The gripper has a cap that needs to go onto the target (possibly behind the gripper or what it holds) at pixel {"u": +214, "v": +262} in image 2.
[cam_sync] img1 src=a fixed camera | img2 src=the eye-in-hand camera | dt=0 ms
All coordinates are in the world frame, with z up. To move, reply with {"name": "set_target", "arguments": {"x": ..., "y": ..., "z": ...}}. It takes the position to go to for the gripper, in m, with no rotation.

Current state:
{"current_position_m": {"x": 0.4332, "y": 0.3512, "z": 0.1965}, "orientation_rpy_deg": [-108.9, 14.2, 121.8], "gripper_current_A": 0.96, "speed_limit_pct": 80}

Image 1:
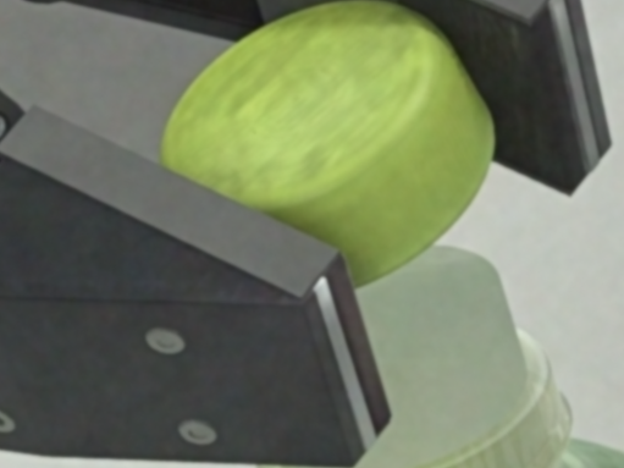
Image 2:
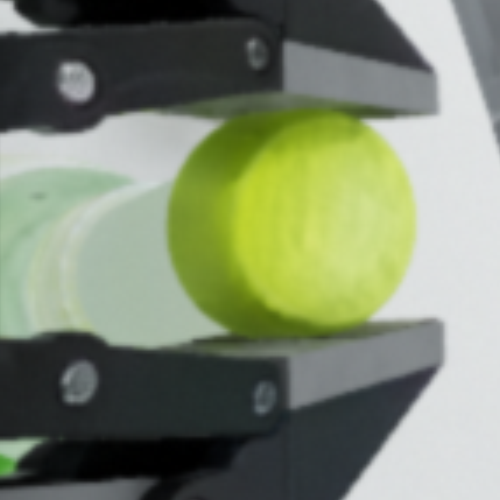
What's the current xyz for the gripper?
{"x": 0.4332, "y": 0.3512, "z": 0.1965}

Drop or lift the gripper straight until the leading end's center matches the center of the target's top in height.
{"name": "set_target", "arguments": {"x": 0.4332, "y": 0.3512, "z": 0.1828}}

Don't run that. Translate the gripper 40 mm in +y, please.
{"name": "set_target", "arguments": {"x": 0.4332, "y": 0.3912, "z": 0.1965}}
